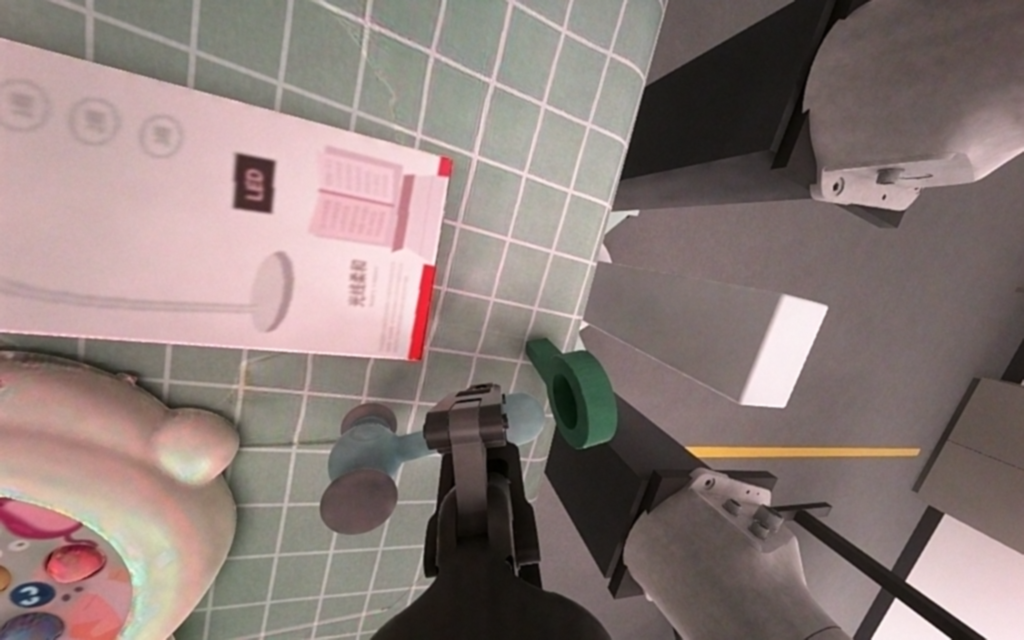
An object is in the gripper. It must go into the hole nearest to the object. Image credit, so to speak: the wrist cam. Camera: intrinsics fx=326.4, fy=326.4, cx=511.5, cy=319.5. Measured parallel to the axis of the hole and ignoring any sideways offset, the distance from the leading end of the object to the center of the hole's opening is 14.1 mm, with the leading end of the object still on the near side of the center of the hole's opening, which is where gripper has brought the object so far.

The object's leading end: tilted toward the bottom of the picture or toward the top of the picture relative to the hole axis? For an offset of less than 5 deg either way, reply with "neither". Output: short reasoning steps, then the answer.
Leading end at (543, 411)
50 mm back along its center line: (468, 430)
If it were straight, that would be at (468, 430)
The difference has a component of 0.3 px toward the bottom of the picture
At about 1.71 px/mm, that's 0.3 / 1.71 = 0.2 mm
Its tail end leans asin(0.2 / 50) = 0° that way
Final answer: neither

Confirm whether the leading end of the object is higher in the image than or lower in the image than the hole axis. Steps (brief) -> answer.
Leading end at (543, 411), hole at (564, 401)
Gap along the axis ≈ 14.1 mm
Pushed straight in, it lands at (563, 406)
Its miss has a component of 5.1 px toward the bottom of the picture
Scale that way ≈ 1.57 px/mm
Offset = 5.1 / 1.57 = 3.2 mm
Final answer: lower

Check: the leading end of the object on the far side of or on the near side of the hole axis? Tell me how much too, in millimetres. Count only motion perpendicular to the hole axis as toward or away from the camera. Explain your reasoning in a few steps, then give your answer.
Leading end at (543, 411), hole at (564, 401)
Gap along the axis ≈ 14.1 mm
Pushed straight in, it lands at (563, 406)
Its miss has a component of 2.5 px to the far side
Scale that way ≈ 0.55 px/mm
Offset = 2.5 / 0.55 = 4.5 mm
Final answer: far side, 4.5 mm
